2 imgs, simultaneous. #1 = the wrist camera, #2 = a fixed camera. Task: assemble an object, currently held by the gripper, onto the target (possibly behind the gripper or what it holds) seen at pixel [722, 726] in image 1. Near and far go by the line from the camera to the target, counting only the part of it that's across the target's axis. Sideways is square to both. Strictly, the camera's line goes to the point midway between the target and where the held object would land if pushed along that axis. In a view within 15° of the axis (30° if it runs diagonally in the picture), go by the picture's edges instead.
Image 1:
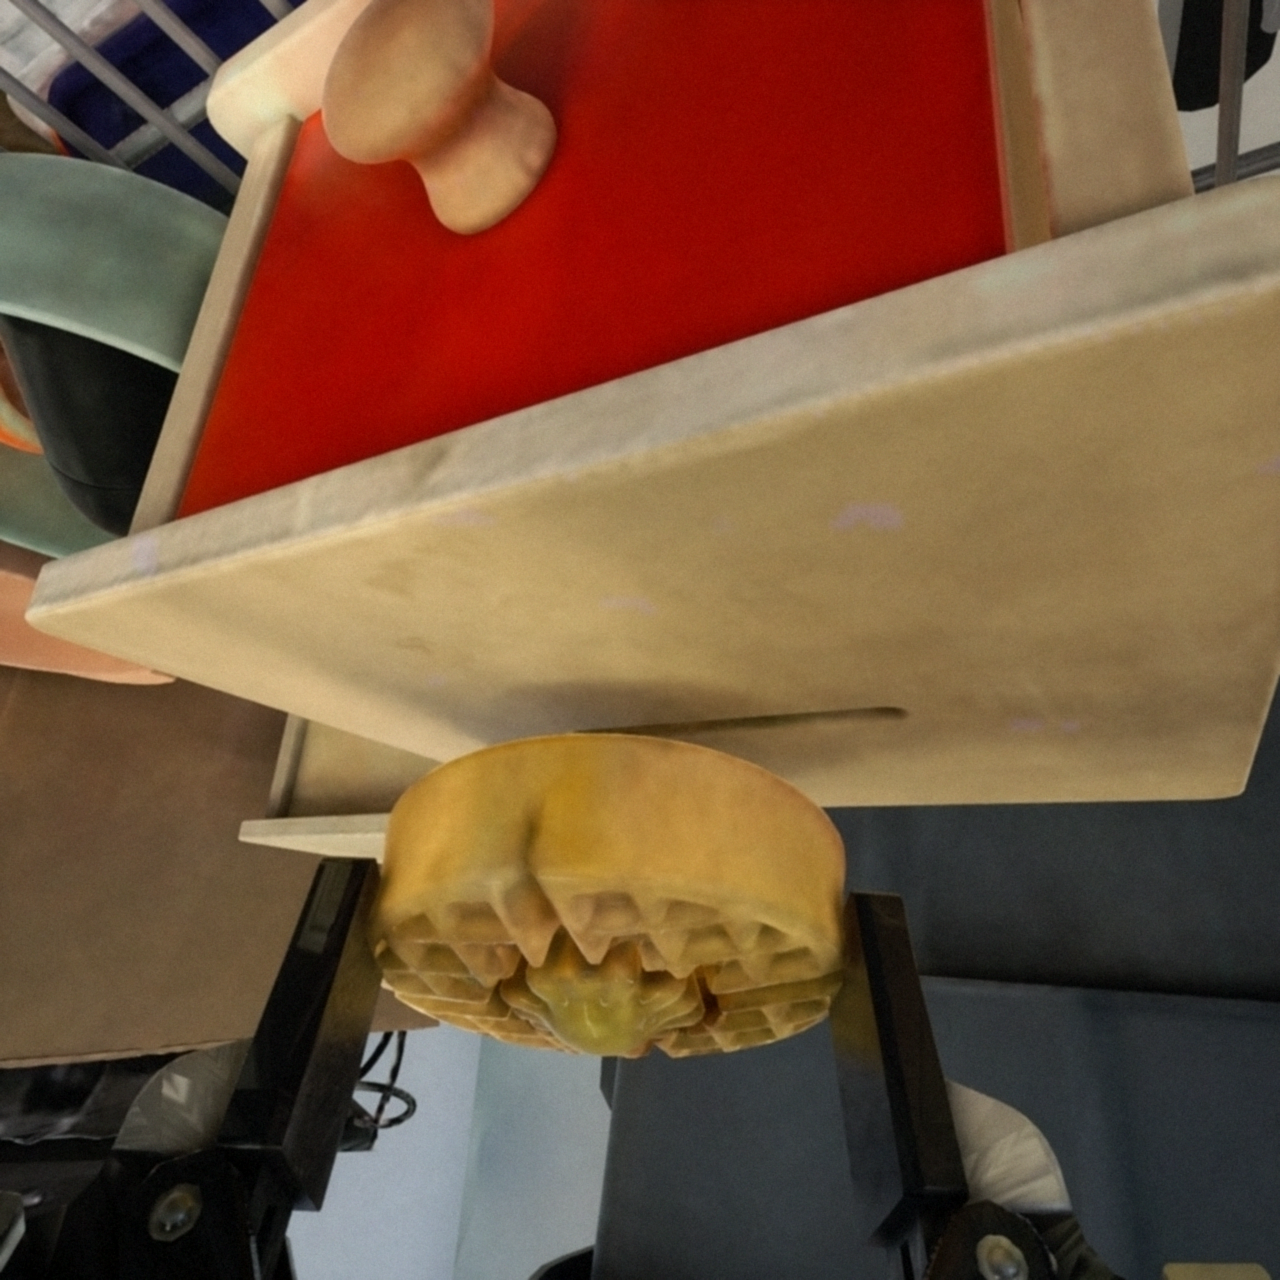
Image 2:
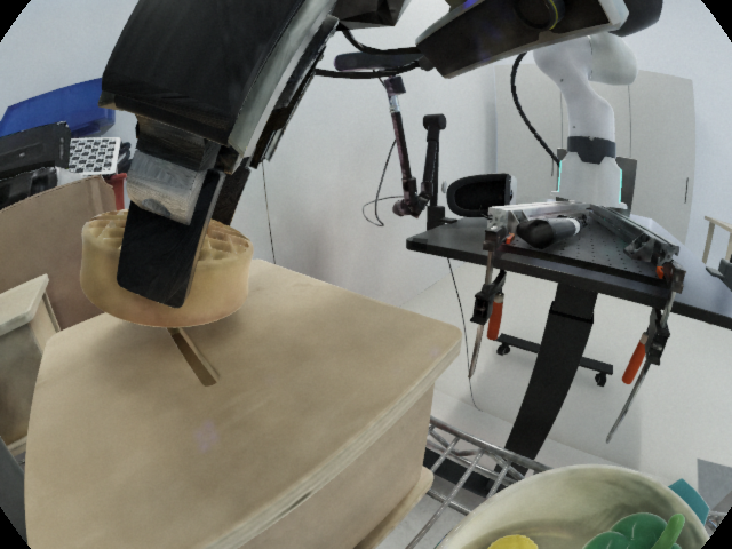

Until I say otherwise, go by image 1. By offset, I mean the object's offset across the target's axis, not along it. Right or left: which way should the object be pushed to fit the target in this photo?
It should be pushed to the right.
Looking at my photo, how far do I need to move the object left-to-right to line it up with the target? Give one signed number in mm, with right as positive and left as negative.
+16 mm
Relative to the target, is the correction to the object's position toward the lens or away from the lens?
Toward the lens
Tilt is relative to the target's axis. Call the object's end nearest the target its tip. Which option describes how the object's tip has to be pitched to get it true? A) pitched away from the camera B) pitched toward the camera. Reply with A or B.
B
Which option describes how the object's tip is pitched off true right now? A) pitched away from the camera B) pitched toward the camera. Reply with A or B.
A
